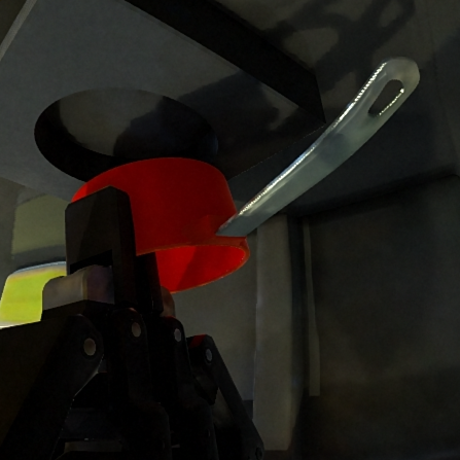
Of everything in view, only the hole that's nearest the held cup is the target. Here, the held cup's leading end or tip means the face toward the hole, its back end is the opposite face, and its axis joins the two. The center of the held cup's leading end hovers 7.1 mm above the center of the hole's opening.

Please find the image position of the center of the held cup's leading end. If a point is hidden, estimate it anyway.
(148, 195)
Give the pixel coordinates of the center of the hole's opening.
(124, 147)
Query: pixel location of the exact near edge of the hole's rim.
(127, 87)
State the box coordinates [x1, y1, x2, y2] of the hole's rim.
[34, 87, 217, 190]
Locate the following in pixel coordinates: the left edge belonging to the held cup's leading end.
(71, 204)
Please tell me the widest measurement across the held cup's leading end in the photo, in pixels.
154 px
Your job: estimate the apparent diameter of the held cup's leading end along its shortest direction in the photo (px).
66 px
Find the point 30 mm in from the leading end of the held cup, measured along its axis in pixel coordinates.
(161, 269)
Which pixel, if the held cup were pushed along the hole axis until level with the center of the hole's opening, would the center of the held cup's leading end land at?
(149, 179)
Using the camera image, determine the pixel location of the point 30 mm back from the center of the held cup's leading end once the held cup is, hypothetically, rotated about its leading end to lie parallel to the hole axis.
(142, 269)
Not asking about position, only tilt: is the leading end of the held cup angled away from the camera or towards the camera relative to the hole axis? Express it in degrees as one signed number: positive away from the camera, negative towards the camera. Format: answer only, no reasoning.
0
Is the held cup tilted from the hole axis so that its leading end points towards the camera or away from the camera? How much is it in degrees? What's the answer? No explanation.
0°
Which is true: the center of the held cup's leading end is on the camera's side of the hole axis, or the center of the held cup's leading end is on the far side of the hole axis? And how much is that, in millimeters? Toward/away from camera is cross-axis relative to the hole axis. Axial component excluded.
Far side, 21 mm
